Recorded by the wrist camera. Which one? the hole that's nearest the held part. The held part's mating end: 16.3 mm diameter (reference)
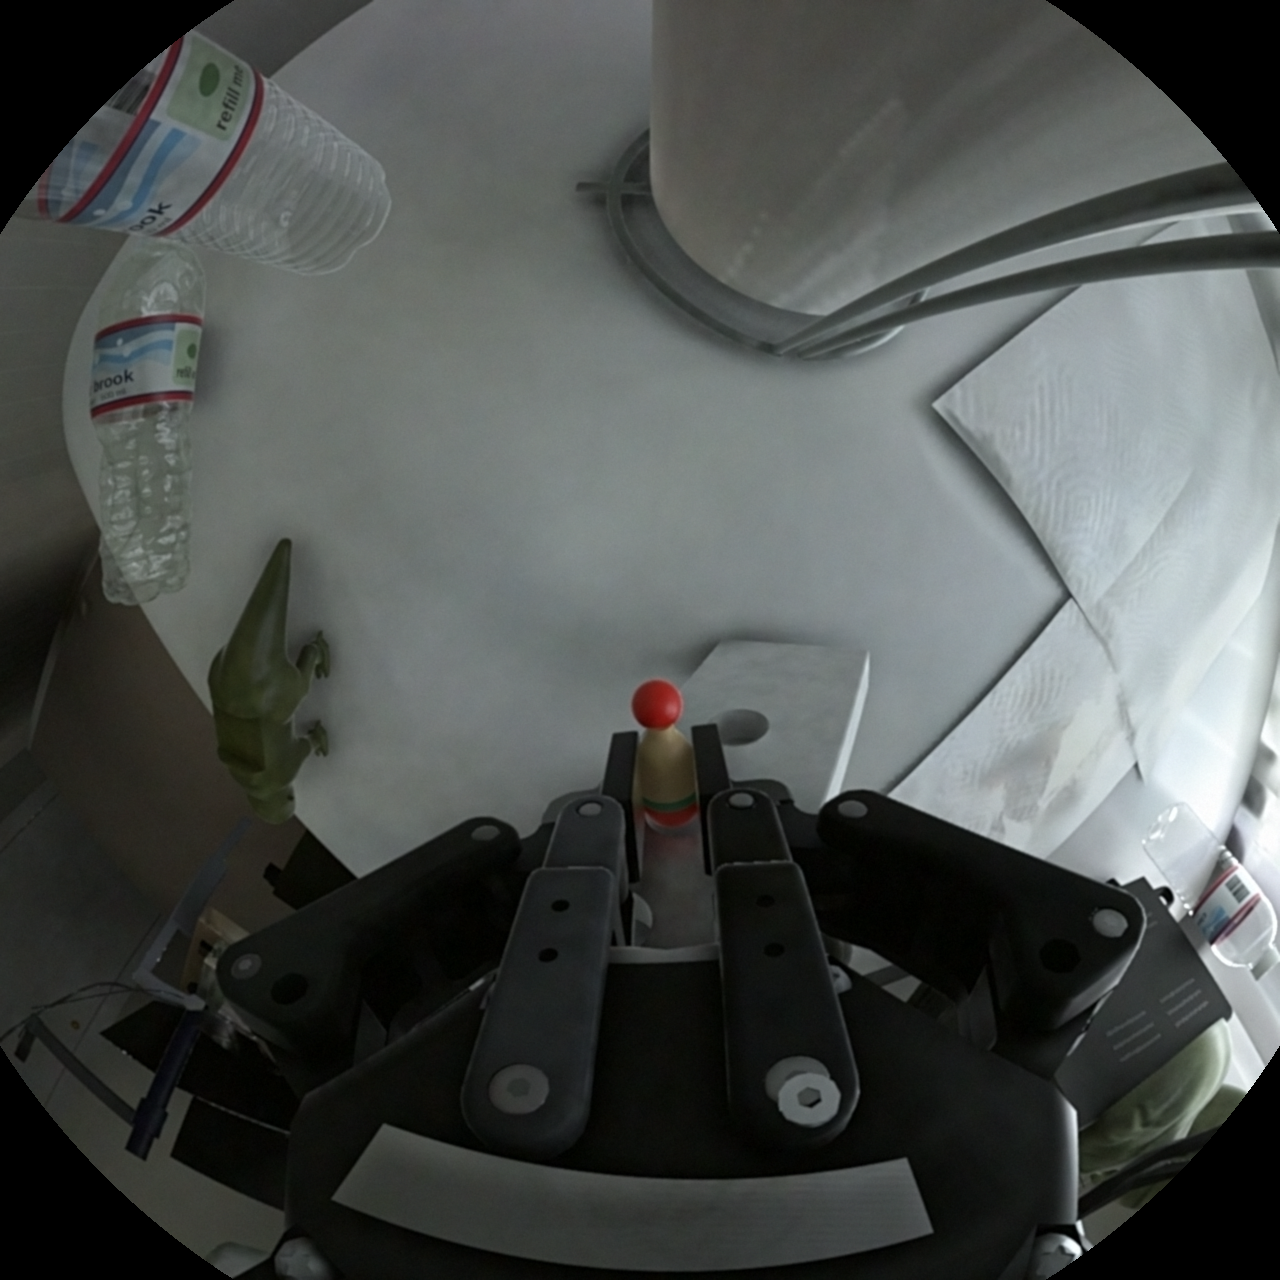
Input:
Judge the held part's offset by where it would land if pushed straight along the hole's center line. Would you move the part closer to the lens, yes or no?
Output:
No
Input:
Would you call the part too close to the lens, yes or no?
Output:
Yes
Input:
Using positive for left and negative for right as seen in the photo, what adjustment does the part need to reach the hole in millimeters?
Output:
-2.9 mm
